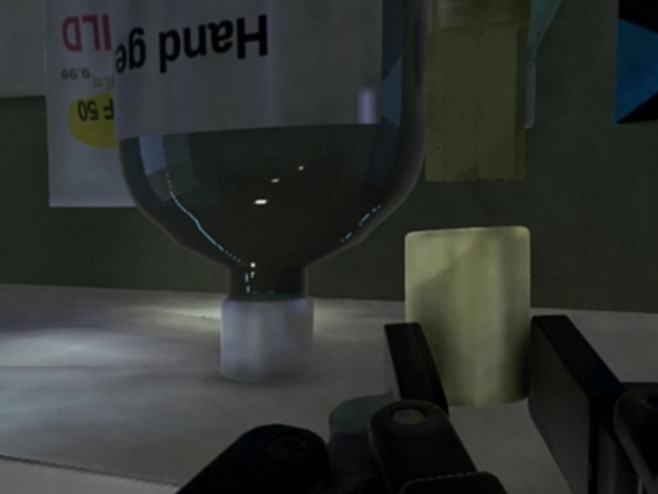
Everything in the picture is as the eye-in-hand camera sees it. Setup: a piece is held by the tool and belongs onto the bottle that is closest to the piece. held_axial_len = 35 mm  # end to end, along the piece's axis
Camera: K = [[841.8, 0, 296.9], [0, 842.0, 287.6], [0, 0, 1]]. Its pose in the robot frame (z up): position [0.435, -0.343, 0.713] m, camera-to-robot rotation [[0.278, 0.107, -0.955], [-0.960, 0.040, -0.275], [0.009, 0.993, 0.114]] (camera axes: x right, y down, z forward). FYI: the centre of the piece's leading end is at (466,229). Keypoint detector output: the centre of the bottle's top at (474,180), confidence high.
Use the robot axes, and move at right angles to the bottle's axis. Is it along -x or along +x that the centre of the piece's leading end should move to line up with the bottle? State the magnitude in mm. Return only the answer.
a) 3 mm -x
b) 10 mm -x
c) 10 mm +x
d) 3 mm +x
b
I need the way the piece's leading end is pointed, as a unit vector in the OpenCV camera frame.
[-0.05, -1.00, -0.04]
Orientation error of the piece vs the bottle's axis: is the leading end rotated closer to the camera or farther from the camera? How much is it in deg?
4° farther
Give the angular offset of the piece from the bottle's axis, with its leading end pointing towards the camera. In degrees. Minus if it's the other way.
-4
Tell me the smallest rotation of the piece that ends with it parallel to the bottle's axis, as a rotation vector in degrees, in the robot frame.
[-1, -5, 0]
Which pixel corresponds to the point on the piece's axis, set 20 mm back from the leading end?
(469,327)
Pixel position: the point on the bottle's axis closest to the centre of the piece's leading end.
(473,226)
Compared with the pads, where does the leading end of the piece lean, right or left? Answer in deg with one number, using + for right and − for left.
+1
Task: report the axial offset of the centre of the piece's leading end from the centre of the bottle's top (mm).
10
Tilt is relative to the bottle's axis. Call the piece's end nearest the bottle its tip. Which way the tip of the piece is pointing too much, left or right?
It points too much to the left.
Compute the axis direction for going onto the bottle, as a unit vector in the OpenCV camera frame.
[-0.01, -0.99, -0.11]
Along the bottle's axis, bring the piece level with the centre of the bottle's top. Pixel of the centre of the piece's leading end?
(466,179)
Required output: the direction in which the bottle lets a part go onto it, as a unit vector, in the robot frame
[0.00, 0.00, -1.00]
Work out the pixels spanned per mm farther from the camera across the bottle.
0.1
